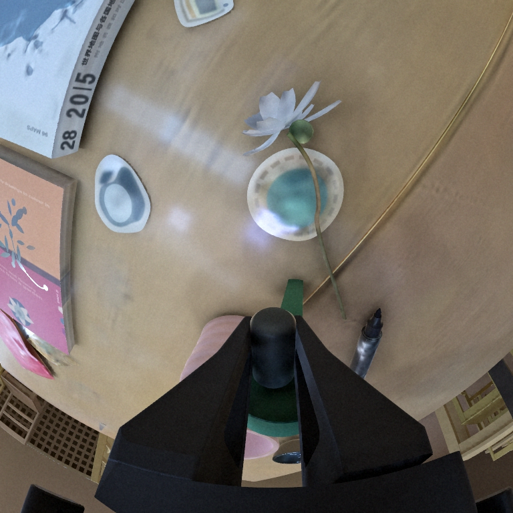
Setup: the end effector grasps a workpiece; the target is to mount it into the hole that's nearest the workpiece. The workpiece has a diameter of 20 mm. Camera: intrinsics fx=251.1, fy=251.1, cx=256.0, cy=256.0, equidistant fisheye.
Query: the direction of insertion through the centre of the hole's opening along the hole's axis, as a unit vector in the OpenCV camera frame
[0.03, 0.87, 0.48]

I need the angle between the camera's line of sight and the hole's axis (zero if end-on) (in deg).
35°

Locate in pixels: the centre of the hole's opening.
(281, 371)

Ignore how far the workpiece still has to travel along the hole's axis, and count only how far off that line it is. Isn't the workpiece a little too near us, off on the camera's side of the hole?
Yes

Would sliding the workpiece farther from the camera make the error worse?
No

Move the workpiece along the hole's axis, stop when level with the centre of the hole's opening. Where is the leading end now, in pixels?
(273, 376)

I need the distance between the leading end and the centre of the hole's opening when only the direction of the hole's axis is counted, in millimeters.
4 mm

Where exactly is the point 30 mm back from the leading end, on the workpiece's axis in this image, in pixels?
(273, 328)

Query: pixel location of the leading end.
(273, 372)

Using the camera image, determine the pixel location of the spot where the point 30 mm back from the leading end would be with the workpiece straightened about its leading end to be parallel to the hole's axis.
(274, 329)

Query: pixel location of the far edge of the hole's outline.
(281, 352)

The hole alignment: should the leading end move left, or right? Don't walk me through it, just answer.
right

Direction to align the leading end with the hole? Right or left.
right

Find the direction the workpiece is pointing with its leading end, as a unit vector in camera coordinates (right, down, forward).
[0.05, 0.88, 0.46]
